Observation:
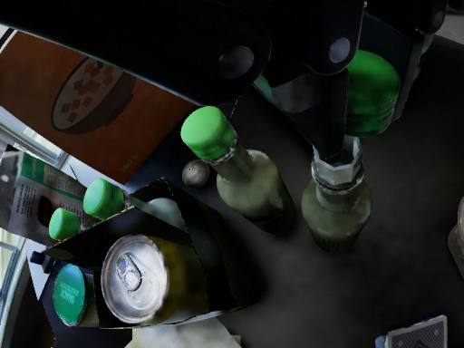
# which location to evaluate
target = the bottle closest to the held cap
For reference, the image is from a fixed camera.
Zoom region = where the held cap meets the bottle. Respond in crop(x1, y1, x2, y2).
crop(260, 40, 420, 200)
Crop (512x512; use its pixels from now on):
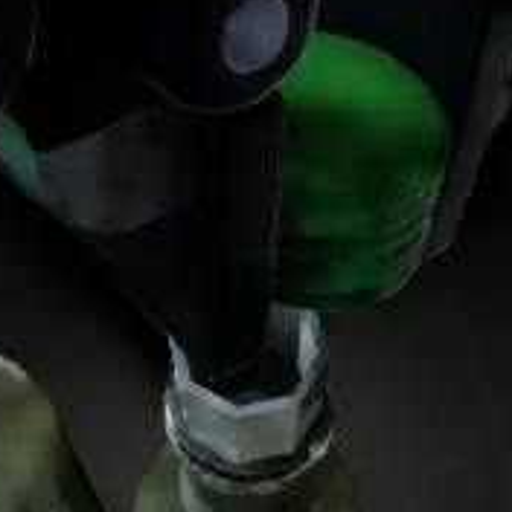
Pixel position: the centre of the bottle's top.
[248, 343]
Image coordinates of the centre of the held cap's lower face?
[306, 223]
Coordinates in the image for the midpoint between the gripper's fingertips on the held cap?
[290, 257]
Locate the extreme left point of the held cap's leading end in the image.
[190, 214]
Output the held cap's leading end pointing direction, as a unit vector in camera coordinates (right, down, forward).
[0.30, 0.46, 0.84]
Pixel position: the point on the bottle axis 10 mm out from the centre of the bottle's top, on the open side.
[246, 297]
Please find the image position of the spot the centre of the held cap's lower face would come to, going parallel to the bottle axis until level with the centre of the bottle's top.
[301, 311]
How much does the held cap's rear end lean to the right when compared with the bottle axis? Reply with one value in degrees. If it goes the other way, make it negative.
+5
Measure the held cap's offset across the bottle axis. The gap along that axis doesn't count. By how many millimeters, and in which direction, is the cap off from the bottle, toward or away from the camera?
5.1 mm away from the camera
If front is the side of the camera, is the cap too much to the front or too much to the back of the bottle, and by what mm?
Too much to the back, 5.1 mm.
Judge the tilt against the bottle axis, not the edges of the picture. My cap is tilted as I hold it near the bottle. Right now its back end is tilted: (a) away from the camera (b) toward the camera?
a
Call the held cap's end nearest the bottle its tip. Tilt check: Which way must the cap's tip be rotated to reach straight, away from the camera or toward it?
The tip must be rotated 3° away from the camera.
